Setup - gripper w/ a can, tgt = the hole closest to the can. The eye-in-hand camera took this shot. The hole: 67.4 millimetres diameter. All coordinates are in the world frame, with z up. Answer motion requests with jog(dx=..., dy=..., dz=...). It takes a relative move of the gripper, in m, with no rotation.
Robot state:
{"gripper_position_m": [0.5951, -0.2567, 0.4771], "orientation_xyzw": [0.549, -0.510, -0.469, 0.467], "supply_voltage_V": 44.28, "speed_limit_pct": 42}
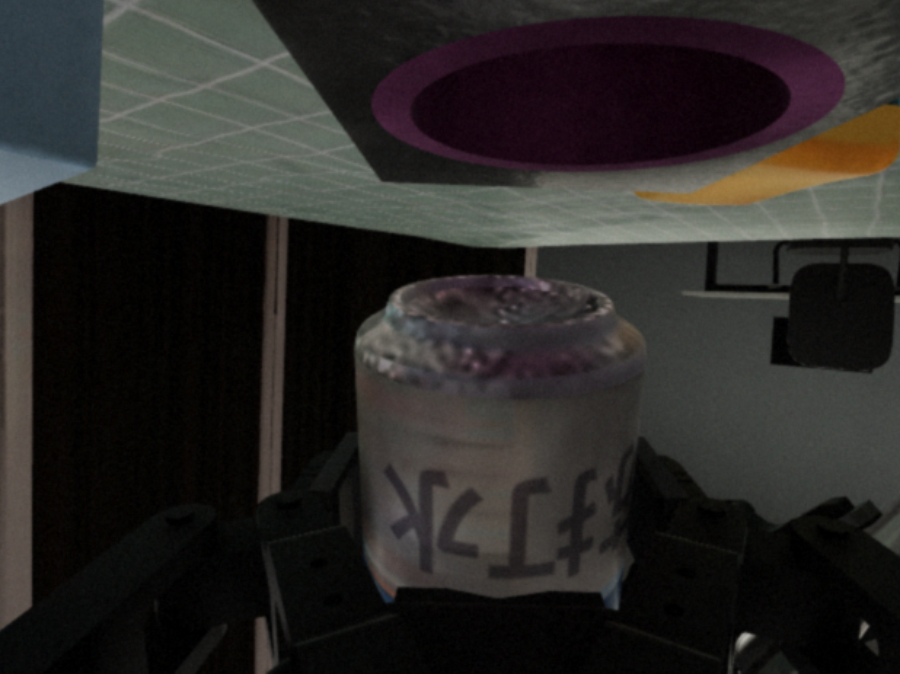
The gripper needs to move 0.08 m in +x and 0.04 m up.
jog(dx=0.0800, dy=0.0000, dz=0.0400)
